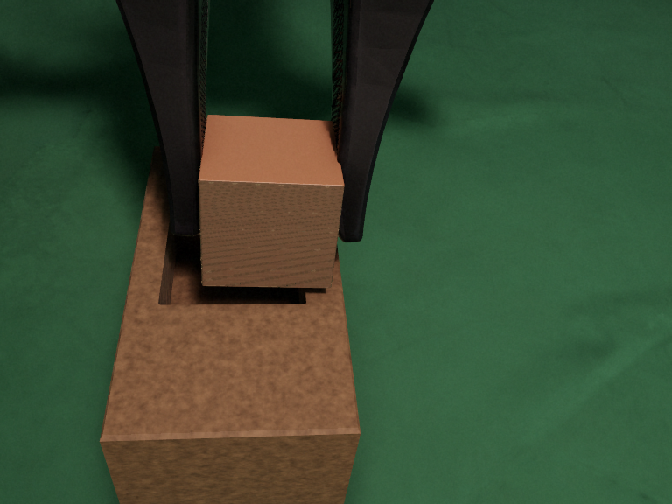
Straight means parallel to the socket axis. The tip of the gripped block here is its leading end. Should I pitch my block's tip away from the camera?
Yes.
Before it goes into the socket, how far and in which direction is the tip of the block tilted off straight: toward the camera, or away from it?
7° toward the camera
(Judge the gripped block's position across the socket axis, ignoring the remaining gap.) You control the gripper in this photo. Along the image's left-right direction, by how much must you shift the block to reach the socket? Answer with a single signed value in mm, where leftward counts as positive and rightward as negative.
+8.2 mm
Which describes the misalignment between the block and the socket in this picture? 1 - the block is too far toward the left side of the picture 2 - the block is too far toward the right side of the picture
2
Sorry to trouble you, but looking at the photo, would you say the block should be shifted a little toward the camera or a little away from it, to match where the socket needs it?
away
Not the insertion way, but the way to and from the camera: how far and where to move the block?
1.4 mm farther from the camera
